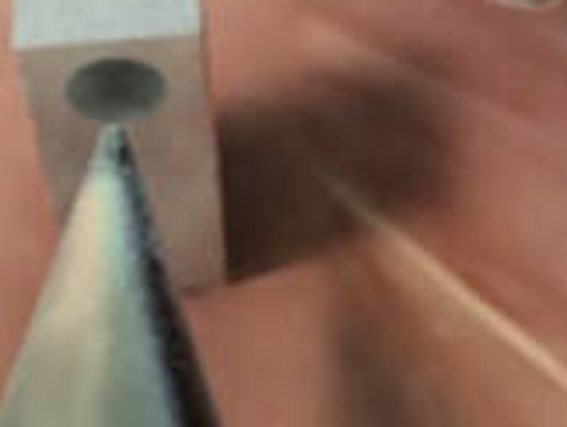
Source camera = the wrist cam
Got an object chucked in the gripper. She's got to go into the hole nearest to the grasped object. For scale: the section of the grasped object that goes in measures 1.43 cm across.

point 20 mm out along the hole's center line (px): (118, 195)
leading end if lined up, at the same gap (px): (116, 106)
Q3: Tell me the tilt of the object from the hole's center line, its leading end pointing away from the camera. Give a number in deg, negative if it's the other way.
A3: 12.5
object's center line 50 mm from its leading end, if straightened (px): (121, 411)
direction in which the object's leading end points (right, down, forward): [0.04, -0.63, 0.78]
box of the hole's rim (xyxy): [64, 58, 167, 122]
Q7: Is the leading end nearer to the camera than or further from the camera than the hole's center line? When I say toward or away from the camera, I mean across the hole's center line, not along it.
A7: further
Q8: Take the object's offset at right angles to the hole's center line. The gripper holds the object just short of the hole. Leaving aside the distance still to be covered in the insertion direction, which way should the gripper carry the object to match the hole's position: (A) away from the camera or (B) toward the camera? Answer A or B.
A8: B
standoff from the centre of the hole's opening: 2.9 mm
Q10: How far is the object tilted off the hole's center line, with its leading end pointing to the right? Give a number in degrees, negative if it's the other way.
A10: 1.4
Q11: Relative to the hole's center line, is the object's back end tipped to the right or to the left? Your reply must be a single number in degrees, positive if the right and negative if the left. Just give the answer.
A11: -1.4
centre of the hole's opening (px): (116, 91)
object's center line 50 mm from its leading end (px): (110, 366)
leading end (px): (114, 126)
